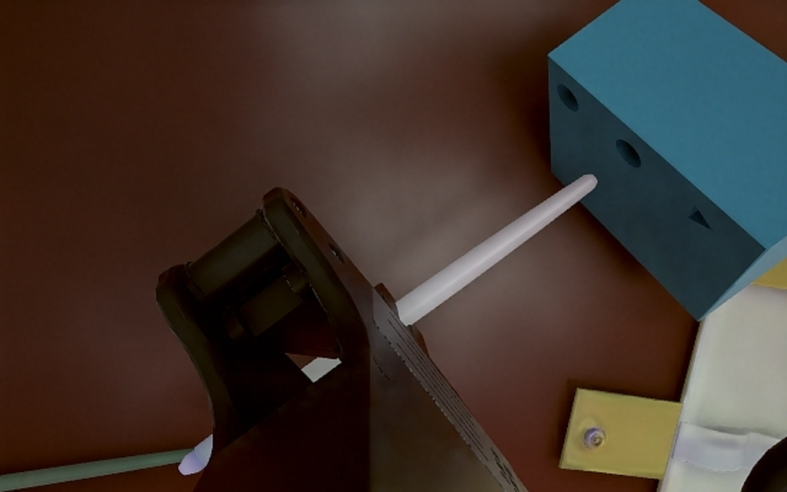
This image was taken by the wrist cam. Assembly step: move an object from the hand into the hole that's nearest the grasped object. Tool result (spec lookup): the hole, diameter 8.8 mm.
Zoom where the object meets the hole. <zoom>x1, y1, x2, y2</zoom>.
<zoom>470, 60, 690, 280</zoom>
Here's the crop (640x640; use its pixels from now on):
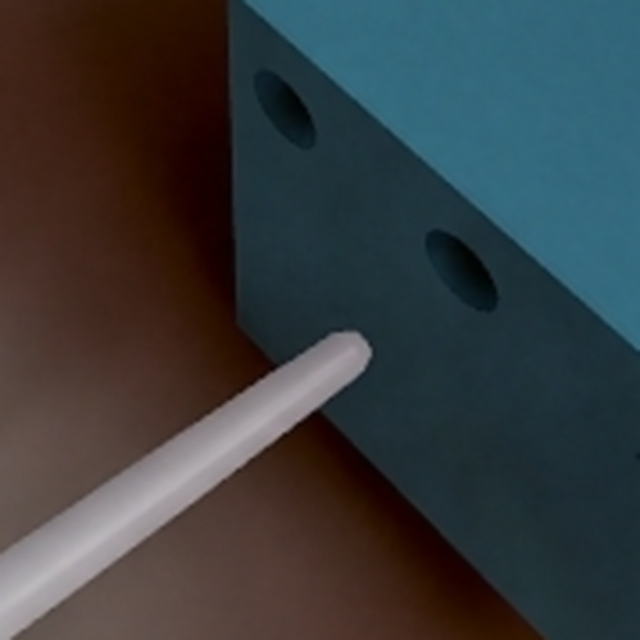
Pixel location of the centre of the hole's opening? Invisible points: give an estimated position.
(461, 271)
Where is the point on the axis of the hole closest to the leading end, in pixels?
(388, 324)
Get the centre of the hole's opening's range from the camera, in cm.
15.7 cm
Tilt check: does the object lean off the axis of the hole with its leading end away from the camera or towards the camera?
Towards
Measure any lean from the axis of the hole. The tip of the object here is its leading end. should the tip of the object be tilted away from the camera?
yes
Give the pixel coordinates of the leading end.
(362, 342)
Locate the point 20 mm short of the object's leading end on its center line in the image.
(181, 470)
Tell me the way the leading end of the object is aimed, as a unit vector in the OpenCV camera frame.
[0.80, -0.59, -0.11]
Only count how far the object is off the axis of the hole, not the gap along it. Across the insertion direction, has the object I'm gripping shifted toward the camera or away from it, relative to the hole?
It has shifted away from the camera.
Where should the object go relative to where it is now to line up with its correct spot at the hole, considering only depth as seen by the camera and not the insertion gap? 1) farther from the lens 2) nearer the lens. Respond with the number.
2
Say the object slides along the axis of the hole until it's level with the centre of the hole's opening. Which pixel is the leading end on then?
(430, 291)
